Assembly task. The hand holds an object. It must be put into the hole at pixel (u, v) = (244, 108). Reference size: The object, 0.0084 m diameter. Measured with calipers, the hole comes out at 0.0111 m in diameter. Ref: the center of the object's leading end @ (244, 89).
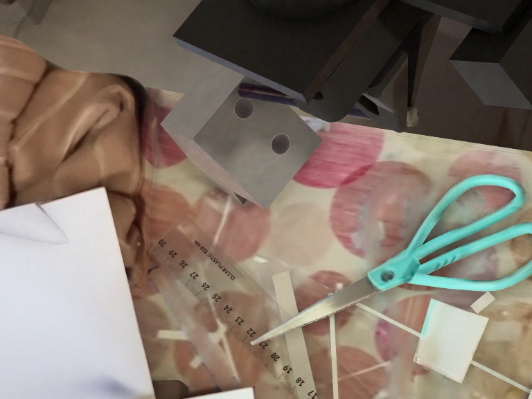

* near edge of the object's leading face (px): (237, 87)
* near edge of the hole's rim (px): (235, 104)
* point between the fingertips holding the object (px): (395, 116)
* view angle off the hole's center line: 28°
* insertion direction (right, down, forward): [-0.46, -0.24, 0.85]
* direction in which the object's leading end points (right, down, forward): [-0.54, -0.16, 0.83]
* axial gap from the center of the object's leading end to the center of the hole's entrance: 5 mm
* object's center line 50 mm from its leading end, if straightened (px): (290, 107)
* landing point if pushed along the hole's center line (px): (240, 88)
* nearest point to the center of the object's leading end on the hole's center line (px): (248, 109)
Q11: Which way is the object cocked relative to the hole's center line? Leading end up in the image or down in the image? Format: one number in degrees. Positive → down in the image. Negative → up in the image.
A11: 6
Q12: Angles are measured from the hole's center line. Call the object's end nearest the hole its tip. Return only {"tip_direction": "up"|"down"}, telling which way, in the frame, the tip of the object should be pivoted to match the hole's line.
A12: {"tip_direction": "up"}
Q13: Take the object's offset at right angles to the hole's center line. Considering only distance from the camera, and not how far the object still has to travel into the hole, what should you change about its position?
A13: Move it farther from the camera
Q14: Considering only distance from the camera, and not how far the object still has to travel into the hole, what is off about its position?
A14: It is too close to the camera
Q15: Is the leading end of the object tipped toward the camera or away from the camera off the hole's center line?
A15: toward
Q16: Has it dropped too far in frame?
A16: No
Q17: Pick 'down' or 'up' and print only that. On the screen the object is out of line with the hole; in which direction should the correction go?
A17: down
